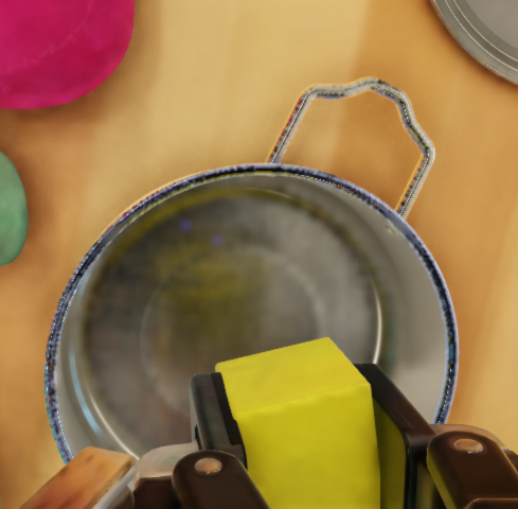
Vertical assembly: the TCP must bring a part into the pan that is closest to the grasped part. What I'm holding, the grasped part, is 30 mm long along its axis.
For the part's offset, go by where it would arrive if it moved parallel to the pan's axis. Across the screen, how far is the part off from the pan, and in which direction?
4 mm to the right
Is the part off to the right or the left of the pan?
It's off to the right.
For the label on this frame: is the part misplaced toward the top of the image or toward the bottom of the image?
Bottom
